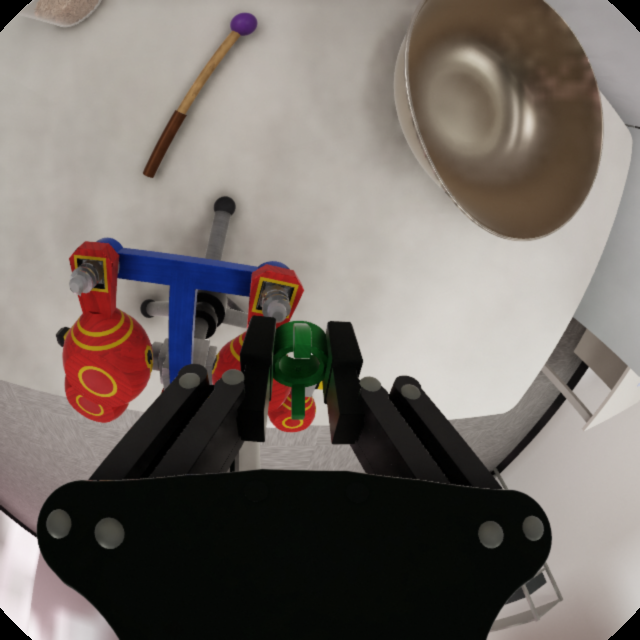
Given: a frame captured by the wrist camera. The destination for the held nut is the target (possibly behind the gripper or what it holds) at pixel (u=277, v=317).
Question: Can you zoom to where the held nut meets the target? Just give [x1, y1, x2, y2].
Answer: [210, 270, 350, 410]
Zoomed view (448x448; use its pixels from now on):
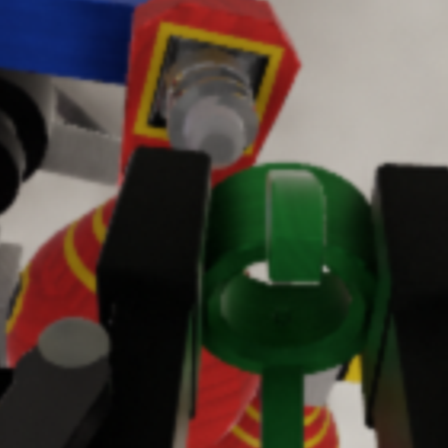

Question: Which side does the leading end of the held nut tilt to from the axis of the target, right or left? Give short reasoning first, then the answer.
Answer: Leading end at (284, 232)
10 mm back along its center line: (285, 307)
If it were straight, that would be at (296, 298)
The difference has a component of 11.0 px left
At about 11.22 px/mm, that's 11.0 / 11.22 = 1.0 mm
Its rear end leans asin(1.0 / 10) = 6° that way, so its leading end points right
=> Right

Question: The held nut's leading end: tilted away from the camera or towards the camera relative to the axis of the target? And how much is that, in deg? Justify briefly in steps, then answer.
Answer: If it were straight, the held nut would be seen about 37° from end-on
It's seen about 42° from end-on
Its rear end leans 42 - 37 = 5° away from the camera, so its leading end points towards the camera
=> Towards, 5°

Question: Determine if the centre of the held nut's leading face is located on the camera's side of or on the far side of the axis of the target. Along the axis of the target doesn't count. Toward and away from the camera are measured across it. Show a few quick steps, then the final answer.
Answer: Leading end at (284, 232), target at (215, 150)
Gap along the axis ≈ 18.8 mm
Pushed straight on, it lands at (267, 134)
Its miss has a component of 10.2 px towards the camera
Scale that way ≈ 7.52 px/mm
Offset = 10.2 / 7.52 = 1.4 mm
=> Camera's side

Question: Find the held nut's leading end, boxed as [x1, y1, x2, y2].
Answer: [191, 158, 376, 296]

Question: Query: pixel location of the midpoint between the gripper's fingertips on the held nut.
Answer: (285, 240)

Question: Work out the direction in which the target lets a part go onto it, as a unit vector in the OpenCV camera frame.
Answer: [-0.16, -0.53, 0.83]

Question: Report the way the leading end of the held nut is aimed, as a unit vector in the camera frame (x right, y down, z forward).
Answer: [-0.07, -0.61, 0.79]
